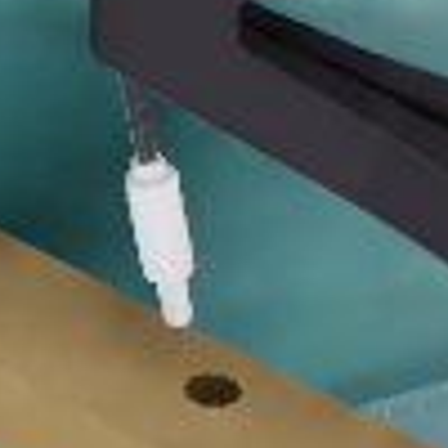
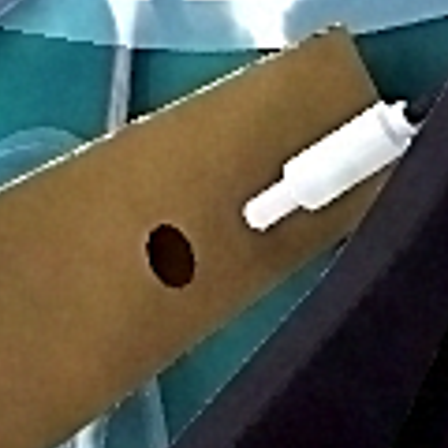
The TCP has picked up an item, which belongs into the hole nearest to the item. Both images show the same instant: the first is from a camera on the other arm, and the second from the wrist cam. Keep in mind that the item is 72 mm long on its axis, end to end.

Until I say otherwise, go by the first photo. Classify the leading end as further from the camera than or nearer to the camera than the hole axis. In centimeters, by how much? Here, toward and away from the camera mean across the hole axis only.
further, 0.4 cm

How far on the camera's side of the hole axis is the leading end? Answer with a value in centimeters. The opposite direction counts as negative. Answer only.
-0.4

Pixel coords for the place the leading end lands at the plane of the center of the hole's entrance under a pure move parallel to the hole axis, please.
(175, 369)

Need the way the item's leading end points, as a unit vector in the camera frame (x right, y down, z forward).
[0.13, 0.76, 0.64]

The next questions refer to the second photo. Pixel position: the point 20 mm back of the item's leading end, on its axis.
(402, 120)

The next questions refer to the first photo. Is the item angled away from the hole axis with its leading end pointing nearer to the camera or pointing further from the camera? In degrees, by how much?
0 deg

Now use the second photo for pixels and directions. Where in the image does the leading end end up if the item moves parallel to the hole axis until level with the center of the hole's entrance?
(204, 237)

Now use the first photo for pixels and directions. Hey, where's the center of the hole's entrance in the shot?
(212, 390)

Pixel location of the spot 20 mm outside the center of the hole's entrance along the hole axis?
(227, 241)

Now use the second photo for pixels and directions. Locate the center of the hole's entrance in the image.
(171, 256)

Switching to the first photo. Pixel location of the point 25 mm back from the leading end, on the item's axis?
(140, 124)

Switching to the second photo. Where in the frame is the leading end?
(252, 217)

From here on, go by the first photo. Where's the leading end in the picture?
(179, 320)
